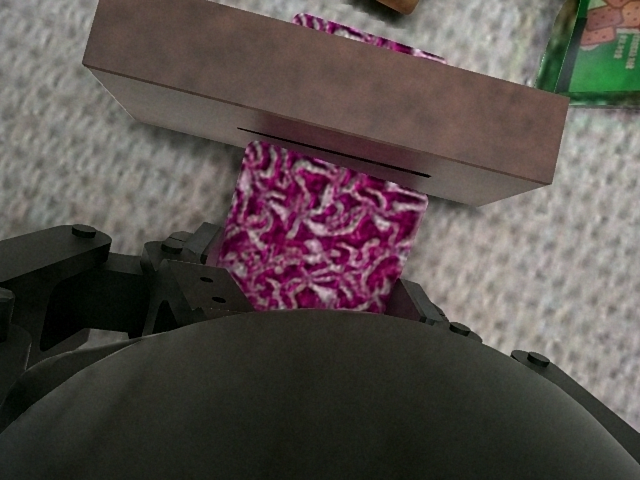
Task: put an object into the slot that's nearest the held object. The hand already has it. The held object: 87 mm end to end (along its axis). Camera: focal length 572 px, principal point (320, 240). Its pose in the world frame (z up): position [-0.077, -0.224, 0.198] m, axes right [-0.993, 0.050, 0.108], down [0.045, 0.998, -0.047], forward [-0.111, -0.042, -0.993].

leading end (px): (341, 166)
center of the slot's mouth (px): (334, 152)
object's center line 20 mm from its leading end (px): (321, 229)
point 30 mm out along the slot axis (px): (311, 249)
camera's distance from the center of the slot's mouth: 17.3 cm
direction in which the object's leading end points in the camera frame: [0.30, -0.93, -0.22]
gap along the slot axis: 3.7 mm
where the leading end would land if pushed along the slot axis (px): (344, 154)
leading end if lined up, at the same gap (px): (332, 164)
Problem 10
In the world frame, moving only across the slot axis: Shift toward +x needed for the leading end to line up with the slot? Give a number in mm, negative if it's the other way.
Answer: 2.7
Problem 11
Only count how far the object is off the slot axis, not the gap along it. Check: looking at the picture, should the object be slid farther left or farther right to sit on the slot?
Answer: Farther left
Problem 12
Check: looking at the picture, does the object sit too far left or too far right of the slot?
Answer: Too far right
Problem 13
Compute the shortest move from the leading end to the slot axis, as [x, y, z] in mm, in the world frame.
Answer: [2.7, -0.8, -0.3]
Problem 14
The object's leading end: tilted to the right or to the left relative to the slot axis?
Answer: right
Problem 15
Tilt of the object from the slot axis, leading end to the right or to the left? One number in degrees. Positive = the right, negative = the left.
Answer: 4
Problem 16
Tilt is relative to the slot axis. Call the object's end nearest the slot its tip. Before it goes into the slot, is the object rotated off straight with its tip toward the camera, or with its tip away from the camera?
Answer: It's rotated with its tip toward the camera.
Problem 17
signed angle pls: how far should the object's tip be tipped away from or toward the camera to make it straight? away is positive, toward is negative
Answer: +17°
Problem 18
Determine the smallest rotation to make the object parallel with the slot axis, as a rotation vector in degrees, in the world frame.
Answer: [16, -5, 3]
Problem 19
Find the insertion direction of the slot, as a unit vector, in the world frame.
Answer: [-0.28, -0.96, 0.00]
